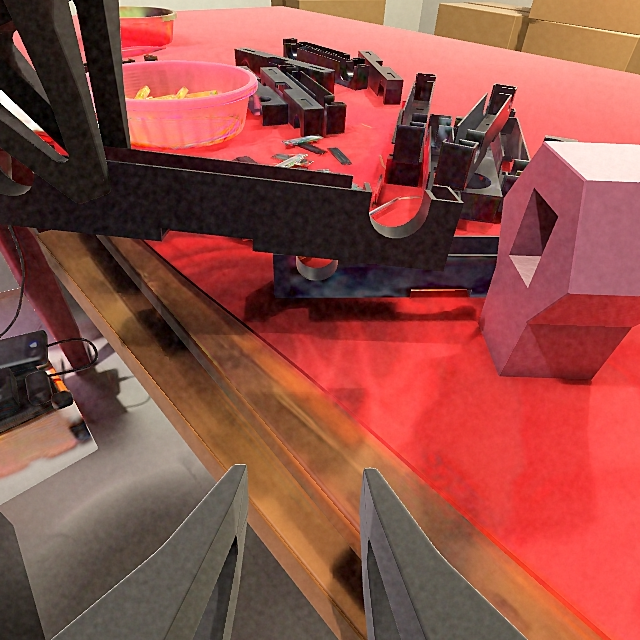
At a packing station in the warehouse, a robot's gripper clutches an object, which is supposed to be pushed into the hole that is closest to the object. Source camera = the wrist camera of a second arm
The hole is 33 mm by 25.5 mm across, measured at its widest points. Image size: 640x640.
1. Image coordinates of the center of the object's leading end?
[446, 228]
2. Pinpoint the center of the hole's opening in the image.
[530, 238]
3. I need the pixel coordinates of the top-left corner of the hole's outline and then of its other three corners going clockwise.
[534, 187], [558, 216], [527, 288], [508, 255]
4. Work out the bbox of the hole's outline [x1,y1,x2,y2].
[508, 187, 558, 288]
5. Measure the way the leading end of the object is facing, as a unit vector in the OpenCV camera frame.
[0.99, 0.10, 0.07]
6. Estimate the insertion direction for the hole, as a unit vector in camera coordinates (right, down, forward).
[1.00, 0.04, 0.01]
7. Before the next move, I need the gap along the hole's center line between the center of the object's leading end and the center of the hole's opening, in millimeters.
35.8 mm
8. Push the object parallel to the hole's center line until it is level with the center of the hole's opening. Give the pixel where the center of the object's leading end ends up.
[532, 232]
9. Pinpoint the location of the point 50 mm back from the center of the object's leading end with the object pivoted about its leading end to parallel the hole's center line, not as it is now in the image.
[325, 224]
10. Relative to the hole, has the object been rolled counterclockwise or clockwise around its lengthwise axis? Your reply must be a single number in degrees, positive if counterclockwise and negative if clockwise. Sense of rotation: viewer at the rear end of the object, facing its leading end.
8
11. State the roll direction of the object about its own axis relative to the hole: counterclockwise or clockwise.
Counterclockwise
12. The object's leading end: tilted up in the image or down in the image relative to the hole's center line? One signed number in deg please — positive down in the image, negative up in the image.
4
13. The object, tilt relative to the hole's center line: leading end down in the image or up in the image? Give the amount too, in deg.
Down, 4 degrees
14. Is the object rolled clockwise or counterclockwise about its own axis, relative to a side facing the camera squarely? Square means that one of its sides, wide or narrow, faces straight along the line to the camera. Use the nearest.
Clockwise
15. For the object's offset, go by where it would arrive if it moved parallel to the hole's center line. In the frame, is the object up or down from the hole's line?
It's up from the line in the frame.
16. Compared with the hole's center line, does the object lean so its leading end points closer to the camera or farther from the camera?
Farther
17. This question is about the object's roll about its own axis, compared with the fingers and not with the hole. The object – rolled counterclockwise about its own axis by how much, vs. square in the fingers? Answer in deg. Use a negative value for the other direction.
1
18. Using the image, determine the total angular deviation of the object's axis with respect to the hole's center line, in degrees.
5 degrees
